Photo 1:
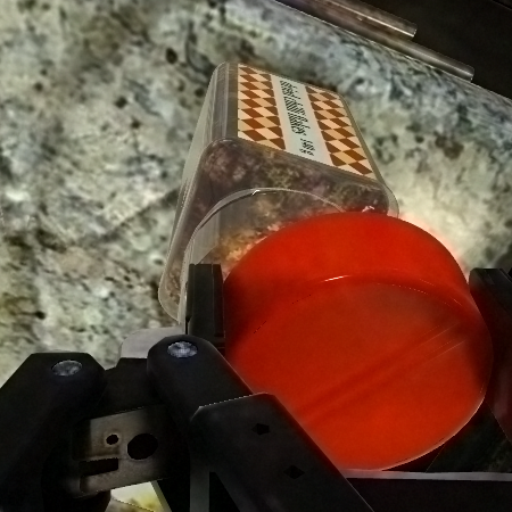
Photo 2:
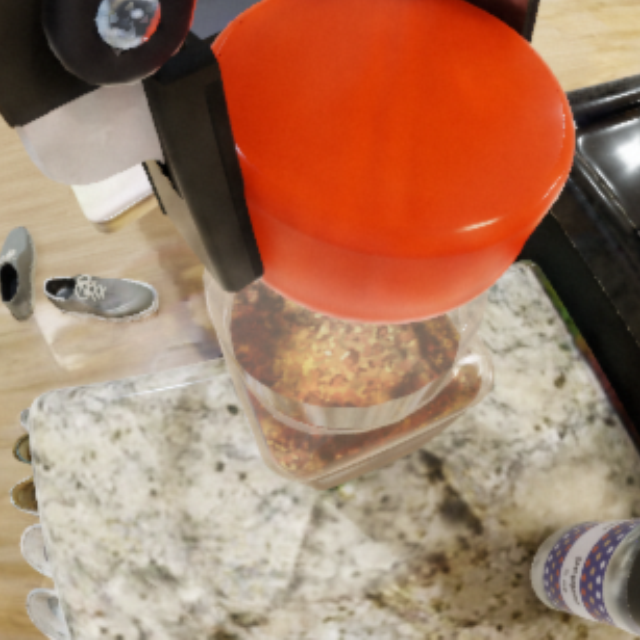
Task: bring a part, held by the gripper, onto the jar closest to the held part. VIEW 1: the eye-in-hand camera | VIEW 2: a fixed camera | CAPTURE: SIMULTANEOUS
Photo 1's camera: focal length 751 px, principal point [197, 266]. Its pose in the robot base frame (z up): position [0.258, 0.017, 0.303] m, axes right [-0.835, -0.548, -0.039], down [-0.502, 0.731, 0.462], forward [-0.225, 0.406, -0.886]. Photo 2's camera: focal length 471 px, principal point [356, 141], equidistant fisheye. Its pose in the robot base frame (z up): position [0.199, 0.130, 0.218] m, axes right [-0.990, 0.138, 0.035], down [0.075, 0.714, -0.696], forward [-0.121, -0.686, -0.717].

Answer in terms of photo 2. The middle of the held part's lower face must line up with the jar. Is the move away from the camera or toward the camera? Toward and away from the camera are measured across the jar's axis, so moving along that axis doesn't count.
toward
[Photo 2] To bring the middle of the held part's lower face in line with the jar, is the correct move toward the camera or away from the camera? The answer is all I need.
toward
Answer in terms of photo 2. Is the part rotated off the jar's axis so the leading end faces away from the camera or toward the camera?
away
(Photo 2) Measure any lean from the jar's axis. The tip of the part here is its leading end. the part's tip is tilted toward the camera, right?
no
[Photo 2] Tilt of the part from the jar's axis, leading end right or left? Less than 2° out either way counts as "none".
left
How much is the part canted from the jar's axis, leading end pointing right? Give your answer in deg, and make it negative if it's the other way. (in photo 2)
-5
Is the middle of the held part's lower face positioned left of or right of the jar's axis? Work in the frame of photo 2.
right
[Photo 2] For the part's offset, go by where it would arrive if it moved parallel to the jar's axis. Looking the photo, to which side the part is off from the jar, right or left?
Right
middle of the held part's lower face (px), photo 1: [339, 320]
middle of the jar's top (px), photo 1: [280, 319]
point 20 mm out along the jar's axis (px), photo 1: [286, 367]
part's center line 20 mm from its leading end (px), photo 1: [354, 379]
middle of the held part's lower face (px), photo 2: [375, 167]
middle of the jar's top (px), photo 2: [346, 265]
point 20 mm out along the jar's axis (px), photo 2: [348, 196]
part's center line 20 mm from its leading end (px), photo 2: [395, 81]
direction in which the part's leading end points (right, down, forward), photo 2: [-0.12, 0.66, 0.75]
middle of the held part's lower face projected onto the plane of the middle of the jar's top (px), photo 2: [371, 205]
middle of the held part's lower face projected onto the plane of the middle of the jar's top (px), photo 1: [333, 296]
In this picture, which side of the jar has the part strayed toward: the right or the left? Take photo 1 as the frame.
It has strayed toward the right.
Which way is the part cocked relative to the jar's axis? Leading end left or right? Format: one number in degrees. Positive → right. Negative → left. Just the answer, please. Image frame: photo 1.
-1
